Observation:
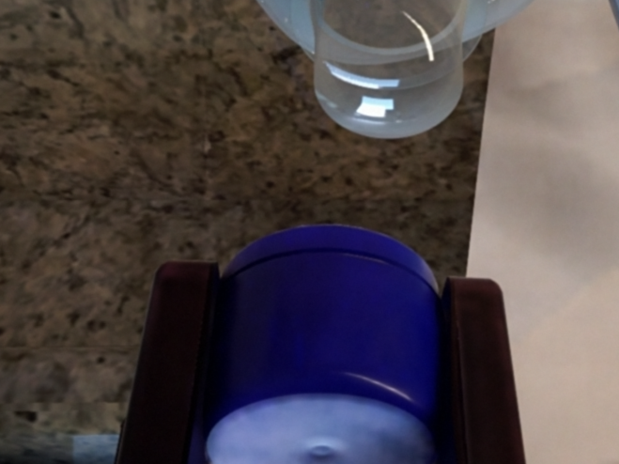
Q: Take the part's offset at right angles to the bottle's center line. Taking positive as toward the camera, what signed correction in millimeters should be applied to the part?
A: +10 mm

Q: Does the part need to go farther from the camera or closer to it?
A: Closer to the camera, by 10 mm.

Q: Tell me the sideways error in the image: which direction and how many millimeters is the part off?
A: Left, 7 mm

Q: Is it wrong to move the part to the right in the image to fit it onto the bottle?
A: No
